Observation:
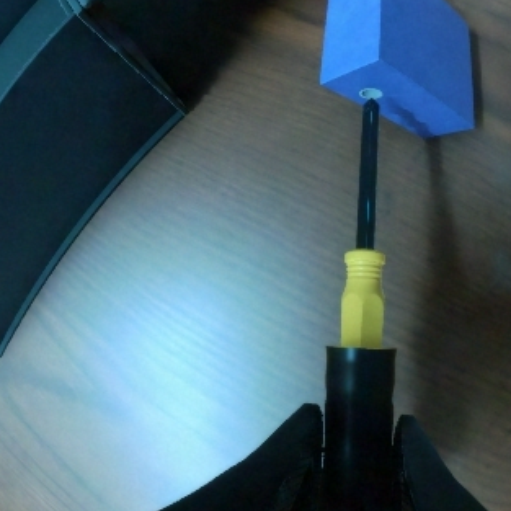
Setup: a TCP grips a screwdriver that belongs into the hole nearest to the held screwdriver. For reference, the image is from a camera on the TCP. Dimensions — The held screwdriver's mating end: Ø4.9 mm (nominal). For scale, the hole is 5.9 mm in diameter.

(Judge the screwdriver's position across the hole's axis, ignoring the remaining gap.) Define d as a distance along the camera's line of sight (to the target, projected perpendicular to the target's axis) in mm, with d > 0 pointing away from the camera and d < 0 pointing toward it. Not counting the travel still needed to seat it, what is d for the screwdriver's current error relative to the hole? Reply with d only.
-6.1
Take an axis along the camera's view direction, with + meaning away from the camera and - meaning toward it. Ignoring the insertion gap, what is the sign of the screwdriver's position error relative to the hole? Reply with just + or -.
-
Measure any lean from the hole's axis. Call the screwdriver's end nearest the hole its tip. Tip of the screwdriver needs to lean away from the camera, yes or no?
No
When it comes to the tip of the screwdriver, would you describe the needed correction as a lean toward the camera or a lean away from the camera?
Toward
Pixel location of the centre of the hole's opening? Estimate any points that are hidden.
[370, 93]
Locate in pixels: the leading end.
[371, 98]
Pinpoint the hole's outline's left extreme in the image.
[361, 93]
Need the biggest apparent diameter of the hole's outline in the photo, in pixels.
19 px
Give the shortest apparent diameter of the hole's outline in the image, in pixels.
8 px
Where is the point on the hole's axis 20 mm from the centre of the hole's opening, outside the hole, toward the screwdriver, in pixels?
[368, 152]
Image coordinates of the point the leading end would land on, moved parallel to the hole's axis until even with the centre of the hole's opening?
[372, 84]
